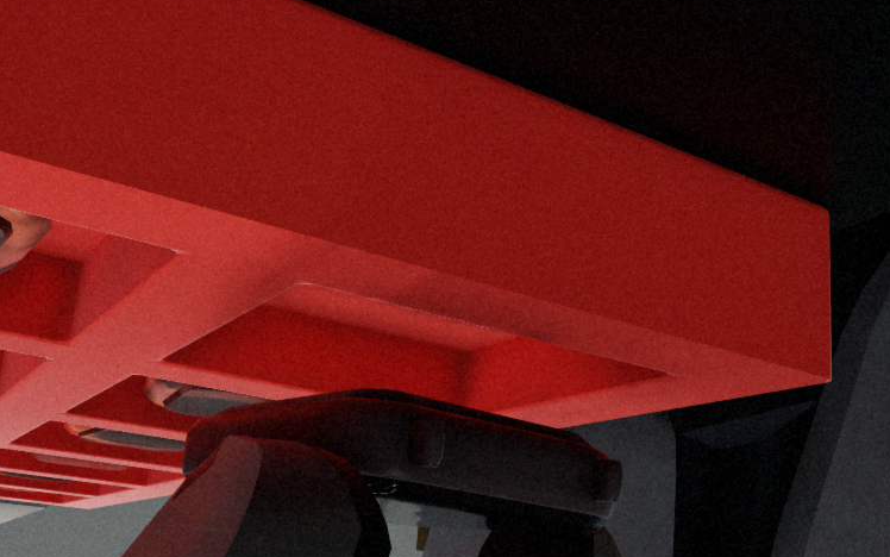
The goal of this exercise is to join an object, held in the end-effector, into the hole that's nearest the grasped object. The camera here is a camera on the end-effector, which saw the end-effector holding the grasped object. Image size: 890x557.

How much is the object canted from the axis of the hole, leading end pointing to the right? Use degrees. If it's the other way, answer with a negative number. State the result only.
2
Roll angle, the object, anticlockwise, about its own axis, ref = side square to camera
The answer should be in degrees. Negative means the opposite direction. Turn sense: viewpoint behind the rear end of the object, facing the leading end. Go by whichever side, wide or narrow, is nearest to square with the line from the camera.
-32
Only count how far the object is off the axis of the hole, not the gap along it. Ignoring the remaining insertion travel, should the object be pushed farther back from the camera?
Yes.
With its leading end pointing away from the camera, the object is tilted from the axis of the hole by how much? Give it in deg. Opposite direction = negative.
-2
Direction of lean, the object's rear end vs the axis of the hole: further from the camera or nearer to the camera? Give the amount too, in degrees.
2° further
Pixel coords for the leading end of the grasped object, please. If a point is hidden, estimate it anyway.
(395, 415)
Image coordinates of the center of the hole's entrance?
(401, 369)
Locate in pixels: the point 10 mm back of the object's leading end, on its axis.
(383, 505)
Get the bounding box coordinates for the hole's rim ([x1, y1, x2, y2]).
[146, 284, 685, 420]
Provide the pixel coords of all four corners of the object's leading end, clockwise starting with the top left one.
(207, 401), (374, 374), (609, 431), (410, 443)
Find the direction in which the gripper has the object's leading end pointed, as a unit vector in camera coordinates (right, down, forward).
[0.12, -0.97, 0.23]
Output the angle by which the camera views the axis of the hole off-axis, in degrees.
78
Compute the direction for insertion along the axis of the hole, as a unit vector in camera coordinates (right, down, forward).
[0.08, -0.96, 0.26]
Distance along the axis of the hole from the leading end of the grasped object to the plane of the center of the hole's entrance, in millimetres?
10.2 mm
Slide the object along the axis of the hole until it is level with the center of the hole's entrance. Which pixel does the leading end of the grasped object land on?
(404, 327)
